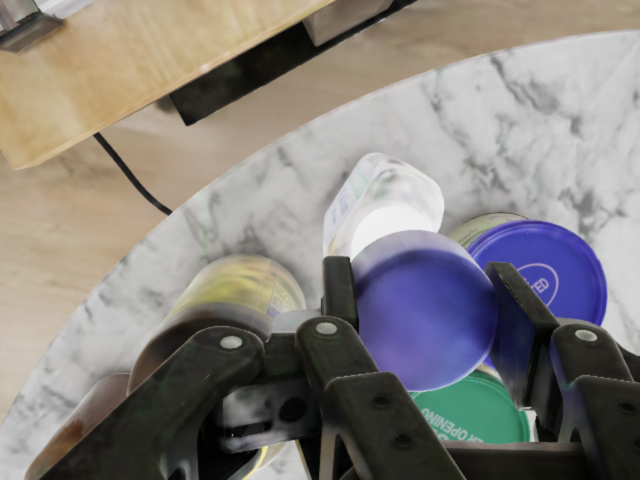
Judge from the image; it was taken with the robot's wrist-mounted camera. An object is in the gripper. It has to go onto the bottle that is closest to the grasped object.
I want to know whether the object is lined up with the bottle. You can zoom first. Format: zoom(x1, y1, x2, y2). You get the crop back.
zoom(280, 110, 560, 390)
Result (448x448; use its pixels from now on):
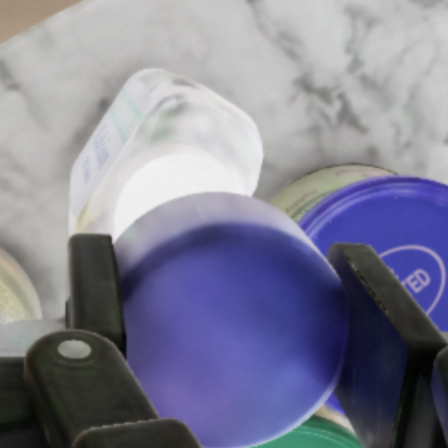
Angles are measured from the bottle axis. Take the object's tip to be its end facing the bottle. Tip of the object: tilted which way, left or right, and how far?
2° to the left
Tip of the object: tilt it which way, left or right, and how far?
2° to the right
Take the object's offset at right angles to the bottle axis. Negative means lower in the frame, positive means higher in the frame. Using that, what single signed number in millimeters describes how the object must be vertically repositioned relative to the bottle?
-7.1 mm
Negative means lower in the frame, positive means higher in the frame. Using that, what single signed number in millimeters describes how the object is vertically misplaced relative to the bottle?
+7.1 mm
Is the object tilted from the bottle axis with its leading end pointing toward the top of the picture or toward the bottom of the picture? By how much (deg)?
Up, 6°
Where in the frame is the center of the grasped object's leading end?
[208, 299]
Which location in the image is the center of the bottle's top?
[181, 220]
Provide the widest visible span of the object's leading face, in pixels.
232 px
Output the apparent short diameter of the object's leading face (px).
206 px
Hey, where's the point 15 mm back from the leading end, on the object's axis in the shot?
[225, 337]
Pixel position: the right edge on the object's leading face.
[322, 297]
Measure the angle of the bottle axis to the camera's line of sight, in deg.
14°
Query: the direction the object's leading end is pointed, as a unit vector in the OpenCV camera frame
[-0.05, -0.31, 0.95]
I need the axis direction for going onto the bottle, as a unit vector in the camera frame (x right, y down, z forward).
[0.00, -0.21, 0.98]
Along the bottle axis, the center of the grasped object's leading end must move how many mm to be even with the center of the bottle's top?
Unclear when looking along the axis: about 76 to 104 mm. A look from the side would help.
